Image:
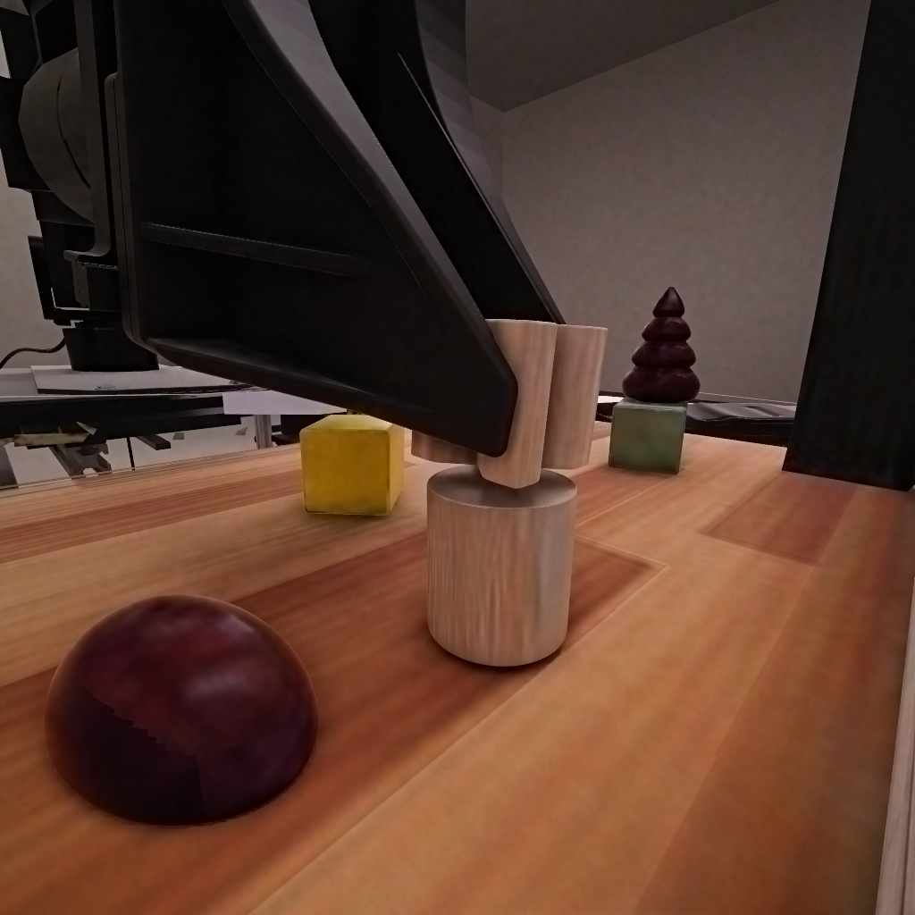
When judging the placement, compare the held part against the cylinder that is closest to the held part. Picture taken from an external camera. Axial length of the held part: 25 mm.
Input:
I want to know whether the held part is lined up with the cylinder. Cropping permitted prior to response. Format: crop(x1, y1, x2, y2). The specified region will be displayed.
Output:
crop(340, 220, 680, 560)
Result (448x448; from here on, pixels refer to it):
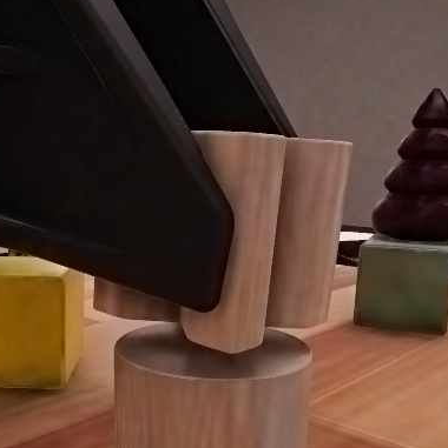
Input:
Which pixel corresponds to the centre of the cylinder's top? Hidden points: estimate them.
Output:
(212, 344)
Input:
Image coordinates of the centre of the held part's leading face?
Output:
(211, 315)
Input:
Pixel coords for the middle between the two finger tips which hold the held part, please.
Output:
(283, 250)
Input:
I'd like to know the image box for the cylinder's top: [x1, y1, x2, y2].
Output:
[114, 319, 313, 378]
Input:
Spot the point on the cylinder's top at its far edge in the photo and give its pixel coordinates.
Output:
(212, 319)
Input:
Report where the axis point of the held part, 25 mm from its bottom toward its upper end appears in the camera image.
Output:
(228, 134)
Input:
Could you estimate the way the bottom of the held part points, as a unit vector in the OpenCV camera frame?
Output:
[-0.07, 0.96, 0.26]
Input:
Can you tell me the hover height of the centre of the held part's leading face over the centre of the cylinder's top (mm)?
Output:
4.2 mm
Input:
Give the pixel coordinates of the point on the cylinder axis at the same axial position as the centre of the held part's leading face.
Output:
(213, 316)
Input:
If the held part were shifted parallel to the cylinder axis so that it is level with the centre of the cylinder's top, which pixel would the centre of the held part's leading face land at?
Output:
(210, 343)
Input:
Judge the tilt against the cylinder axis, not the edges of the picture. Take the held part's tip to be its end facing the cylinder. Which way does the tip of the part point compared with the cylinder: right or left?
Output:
Left
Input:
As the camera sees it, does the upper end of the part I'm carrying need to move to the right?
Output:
No
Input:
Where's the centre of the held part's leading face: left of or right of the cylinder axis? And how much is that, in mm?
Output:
left, 0.3 mm
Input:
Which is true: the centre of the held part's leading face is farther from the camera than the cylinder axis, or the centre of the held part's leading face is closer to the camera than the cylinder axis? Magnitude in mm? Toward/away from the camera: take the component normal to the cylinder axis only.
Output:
farther, 0.4 mm
